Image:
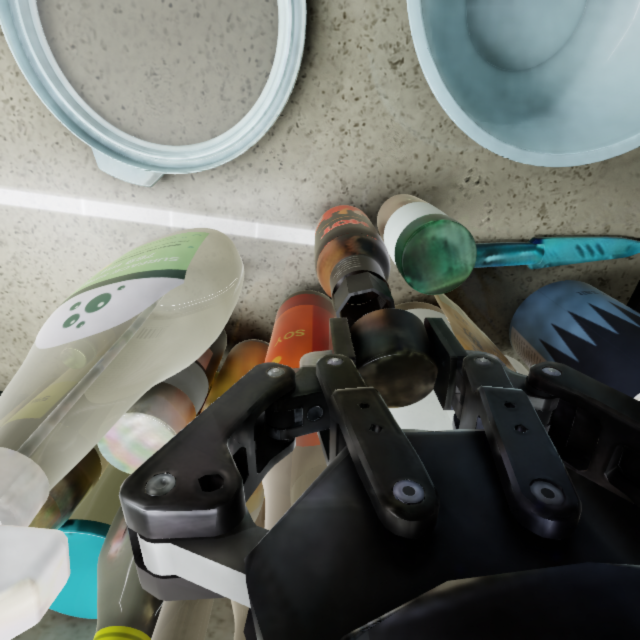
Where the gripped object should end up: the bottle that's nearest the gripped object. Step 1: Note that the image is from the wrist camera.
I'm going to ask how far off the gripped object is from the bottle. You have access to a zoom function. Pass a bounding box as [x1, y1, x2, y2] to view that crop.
[330, 250, 500, 420]
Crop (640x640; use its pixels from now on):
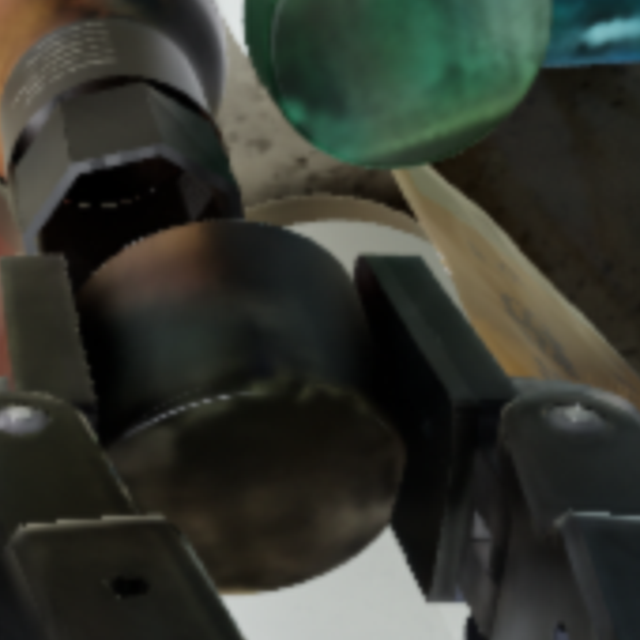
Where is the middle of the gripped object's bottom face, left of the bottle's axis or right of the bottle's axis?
Right
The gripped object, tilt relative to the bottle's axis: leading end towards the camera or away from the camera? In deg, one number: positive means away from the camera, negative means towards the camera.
-15
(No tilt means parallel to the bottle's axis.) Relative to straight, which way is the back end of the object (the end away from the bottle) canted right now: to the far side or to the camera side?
Far side
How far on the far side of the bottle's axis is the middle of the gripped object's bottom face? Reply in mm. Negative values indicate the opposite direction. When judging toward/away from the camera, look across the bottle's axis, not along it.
6
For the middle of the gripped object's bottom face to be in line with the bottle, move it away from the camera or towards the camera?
Towards
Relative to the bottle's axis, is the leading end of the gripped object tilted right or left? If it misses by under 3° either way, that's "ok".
Right
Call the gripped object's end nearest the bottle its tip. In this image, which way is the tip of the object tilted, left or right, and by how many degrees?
Right, 4 degrees
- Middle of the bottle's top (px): (138, 250)
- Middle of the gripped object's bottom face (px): (210, 332)
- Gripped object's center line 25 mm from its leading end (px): (244, 504)
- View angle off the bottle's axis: 26°
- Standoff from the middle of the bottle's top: 13 mm
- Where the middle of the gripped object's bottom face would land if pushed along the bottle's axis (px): (192, 279)
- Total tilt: 15°
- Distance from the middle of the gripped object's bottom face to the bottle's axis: 8 mm
